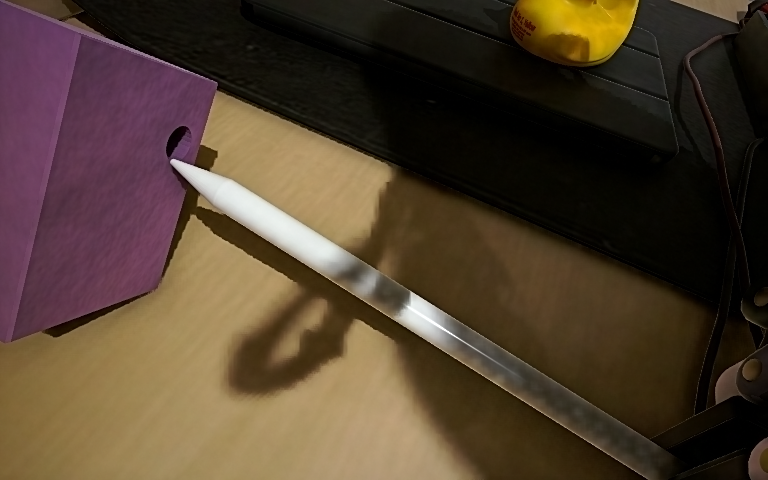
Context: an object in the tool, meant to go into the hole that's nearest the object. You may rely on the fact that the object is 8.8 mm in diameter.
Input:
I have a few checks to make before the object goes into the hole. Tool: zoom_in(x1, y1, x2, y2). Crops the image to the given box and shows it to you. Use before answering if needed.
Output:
zoom_in(100, 70, 290, 260)
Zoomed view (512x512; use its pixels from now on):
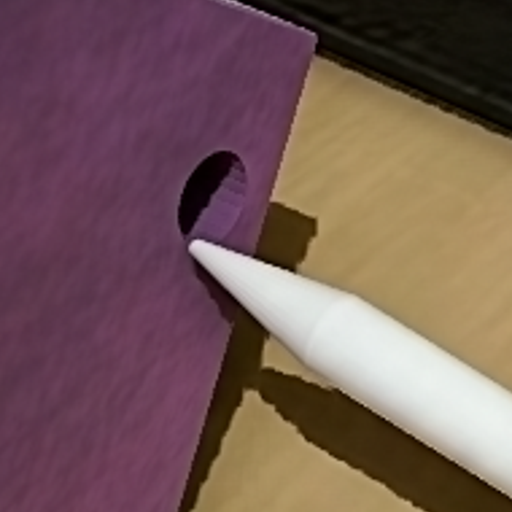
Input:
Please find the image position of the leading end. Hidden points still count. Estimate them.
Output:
[192, 244]
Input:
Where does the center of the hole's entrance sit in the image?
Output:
[213, 200]
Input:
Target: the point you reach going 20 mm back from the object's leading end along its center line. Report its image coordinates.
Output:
[358, 349]
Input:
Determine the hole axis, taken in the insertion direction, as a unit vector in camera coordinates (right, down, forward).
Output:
[-0.91, -0.39, 0.12]
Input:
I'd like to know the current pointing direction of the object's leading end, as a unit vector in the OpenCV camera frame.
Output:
[-0.85, -0.53, 0.03]
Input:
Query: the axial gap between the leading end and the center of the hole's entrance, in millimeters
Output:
2
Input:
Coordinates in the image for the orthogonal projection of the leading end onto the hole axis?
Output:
[233, 208]
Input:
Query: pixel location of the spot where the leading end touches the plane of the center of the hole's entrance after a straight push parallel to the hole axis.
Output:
[172, 236]
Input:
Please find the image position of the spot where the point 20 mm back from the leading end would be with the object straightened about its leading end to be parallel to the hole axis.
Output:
[366, 319]
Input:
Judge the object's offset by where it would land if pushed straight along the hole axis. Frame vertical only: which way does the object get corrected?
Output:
Toward the top
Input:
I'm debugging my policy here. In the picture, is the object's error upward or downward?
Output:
Downward
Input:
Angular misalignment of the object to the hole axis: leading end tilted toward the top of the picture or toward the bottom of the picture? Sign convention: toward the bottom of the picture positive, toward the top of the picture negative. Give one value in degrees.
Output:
-8.9
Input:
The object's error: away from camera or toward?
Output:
Toward the camera.
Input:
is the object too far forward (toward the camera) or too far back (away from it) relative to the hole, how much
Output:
too far forward, 4 mm
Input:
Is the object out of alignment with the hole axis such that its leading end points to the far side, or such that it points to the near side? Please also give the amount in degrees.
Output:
4.8° to the near side
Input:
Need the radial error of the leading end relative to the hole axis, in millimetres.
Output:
6
